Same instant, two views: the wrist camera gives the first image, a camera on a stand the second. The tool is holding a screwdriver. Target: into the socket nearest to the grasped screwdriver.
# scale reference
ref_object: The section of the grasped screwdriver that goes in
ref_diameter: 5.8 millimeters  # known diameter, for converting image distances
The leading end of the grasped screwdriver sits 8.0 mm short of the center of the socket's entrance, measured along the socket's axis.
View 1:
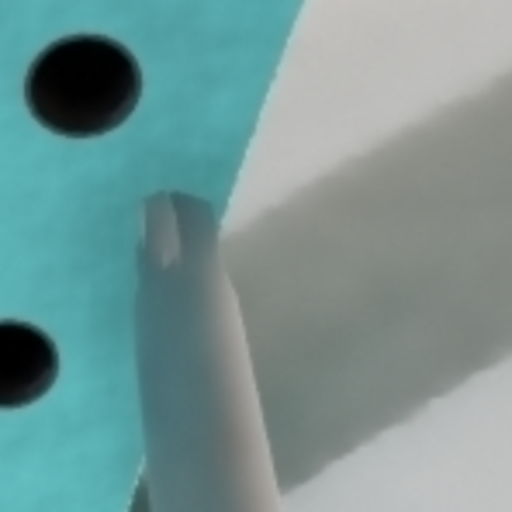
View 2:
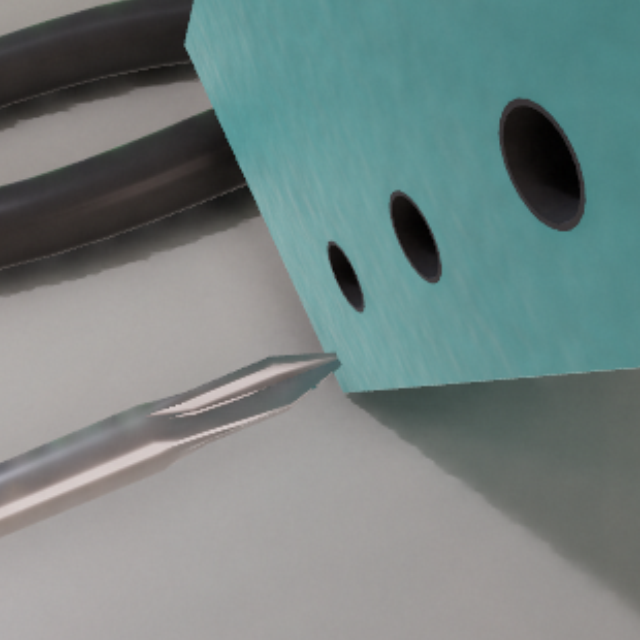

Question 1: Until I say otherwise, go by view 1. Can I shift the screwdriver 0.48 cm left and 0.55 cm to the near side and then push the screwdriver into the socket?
Yes. It's already straight, so go ahead.
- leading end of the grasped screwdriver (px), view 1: (168, 198)
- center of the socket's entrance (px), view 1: (83, 86)
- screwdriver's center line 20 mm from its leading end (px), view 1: (189, 344)
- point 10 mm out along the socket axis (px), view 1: (84, 142)
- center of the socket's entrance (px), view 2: (414, 237)
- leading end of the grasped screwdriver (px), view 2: (337, 359)
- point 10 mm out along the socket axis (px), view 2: (288, 292)
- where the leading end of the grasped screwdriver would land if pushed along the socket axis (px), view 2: (434, 318)
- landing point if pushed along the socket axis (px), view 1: (162, 151)
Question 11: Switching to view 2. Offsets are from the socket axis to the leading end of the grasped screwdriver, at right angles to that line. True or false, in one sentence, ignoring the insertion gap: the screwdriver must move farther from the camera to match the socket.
False, it must not move farther from the camera.
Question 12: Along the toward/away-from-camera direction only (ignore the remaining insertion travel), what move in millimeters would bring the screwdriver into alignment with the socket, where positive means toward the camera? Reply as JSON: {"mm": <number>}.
{"mm": 3.5}
